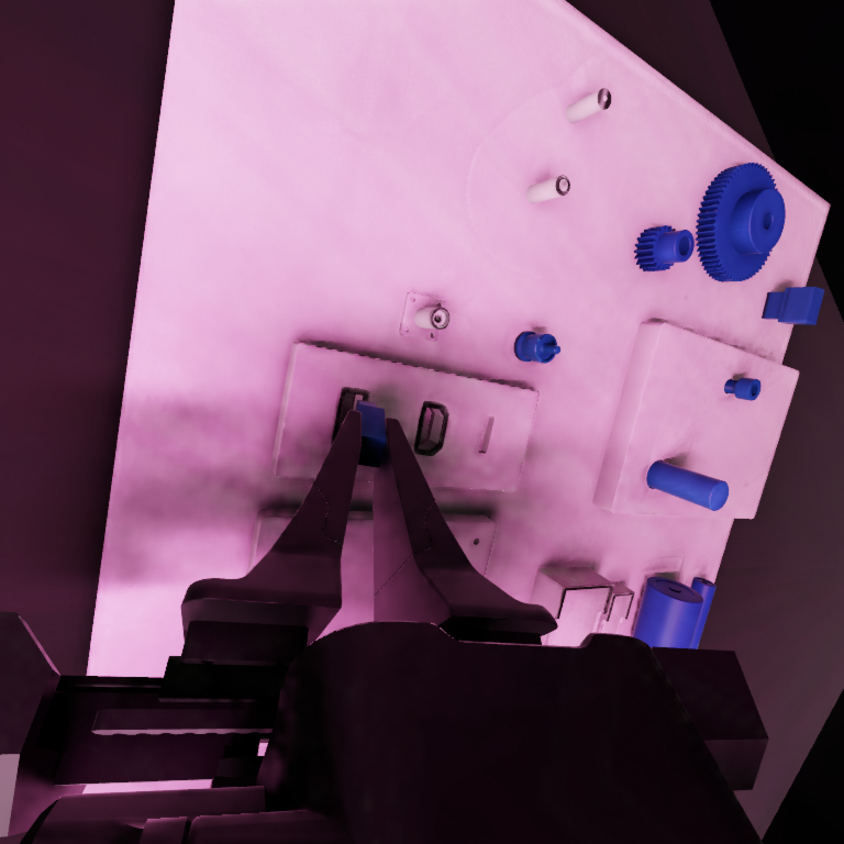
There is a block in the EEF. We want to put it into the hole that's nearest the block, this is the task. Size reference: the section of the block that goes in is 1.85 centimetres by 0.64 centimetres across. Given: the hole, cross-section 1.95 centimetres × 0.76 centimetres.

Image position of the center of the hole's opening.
(350, 418)
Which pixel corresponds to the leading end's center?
(360, 424)
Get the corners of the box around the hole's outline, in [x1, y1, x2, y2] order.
[336, 392, 364, 443]
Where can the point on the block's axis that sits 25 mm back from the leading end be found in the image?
(369, 450)
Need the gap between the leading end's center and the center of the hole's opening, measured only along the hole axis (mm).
11 mm
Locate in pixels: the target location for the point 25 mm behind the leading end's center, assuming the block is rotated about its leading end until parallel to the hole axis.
(387, 441)
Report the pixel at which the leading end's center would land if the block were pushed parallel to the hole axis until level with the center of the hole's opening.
(350, 418)
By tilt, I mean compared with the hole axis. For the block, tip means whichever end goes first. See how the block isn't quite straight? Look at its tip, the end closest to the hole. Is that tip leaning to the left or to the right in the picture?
Right
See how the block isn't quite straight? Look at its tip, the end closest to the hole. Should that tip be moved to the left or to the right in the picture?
Left
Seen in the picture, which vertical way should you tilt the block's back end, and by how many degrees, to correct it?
Up, 5°
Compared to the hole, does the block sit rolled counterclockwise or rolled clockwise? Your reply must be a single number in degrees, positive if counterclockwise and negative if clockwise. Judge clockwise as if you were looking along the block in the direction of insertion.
0
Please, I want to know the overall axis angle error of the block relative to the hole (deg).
15°
